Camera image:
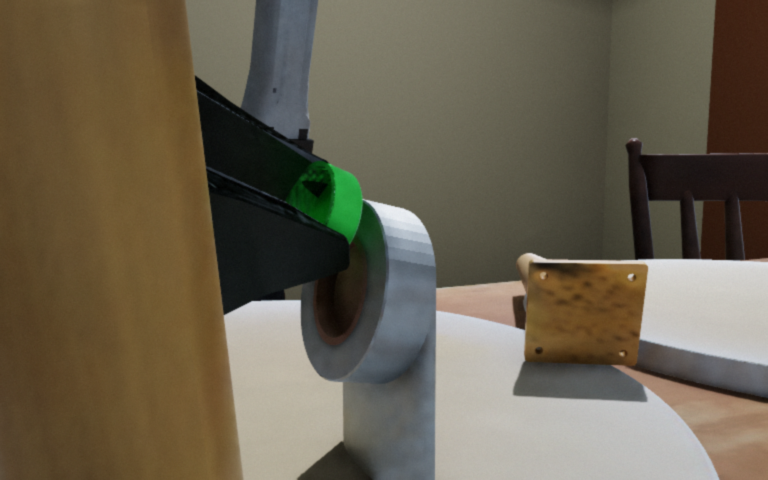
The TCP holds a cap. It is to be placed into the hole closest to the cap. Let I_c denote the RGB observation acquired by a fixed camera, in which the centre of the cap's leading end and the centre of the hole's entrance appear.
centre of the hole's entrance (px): [338, 287]
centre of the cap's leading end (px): [335, 219]
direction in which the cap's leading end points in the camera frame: [0.78, 0.27, 0.57]
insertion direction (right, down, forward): [0.85, 0.17, 0.51]
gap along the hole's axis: 5 mm
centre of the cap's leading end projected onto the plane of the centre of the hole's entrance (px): [349, 222]

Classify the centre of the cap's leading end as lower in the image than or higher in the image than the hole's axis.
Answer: higher

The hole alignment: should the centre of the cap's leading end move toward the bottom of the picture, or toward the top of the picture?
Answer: down

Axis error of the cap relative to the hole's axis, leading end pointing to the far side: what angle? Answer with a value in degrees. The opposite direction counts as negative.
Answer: 5

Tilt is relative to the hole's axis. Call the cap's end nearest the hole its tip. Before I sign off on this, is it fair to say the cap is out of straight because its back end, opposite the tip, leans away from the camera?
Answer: No

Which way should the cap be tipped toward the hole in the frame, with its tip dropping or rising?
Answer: rising

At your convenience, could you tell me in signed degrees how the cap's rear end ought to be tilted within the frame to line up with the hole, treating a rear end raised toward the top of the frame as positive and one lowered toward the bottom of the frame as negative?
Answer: -6°
